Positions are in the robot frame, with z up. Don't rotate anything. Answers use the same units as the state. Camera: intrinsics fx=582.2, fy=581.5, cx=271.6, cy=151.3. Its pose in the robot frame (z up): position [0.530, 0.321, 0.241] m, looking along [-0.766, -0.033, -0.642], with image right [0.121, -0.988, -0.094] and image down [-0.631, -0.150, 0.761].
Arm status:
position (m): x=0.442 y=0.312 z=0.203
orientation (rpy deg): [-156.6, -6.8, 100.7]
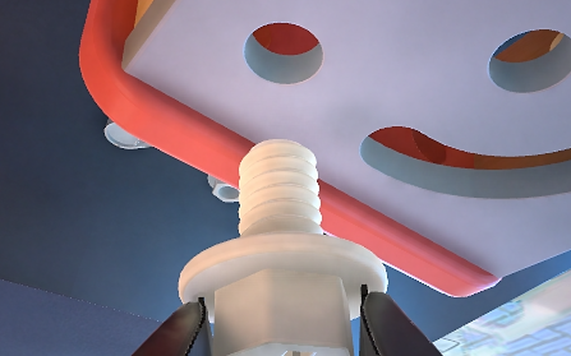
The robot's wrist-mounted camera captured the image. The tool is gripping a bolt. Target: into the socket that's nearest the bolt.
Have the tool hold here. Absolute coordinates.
x=0.442 y=0.312 z=0.203
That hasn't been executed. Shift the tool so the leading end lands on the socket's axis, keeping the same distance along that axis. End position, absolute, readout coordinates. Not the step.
x=0.450 y=0.314 z=0.203
